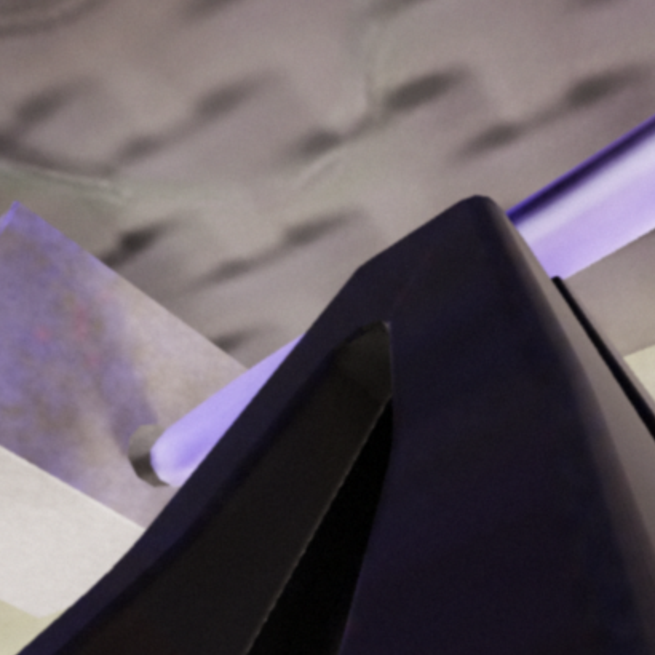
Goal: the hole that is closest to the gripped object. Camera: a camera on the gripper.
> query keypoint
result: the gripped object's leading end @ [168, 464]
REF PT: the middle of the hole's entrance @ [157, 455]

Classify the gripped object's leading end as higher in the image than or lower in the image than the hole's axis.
lower
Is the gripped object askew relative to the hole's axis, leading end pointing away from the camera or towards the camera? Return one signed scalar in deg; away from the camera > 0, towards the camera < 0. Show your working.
If it were straight, the gripped object would be seen about 39° from end-on
It's seen about 42° from end-on
Its rear end leans 42 - 39 = 3° away from the camera, so its leading end points towards the camera
Answer: -3
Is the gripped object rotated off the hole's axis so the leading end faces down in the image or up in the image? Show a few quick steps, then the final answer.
Leading end at [168, 464]
50 mm back along its center line: [541, 235]
If it were straight, that would be at [545, 265]
The difference has a component of 29.1 px up in the image
At about 12.92 px/mm, that's 29.1 / 12.92 = 2.3 mm
Its rear end leans asin(2.3 / 50) = 3° that way, so its leading end points down in the image
Answer: down
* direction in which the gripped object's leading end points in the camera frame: [-0.70, 0.42, 0.58]
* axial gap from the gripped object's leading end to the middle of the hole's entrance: 3.4 mm
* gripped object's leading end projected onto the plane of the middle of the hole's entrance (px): [151, 473]
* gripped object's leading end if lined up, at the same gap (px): [175, 446]
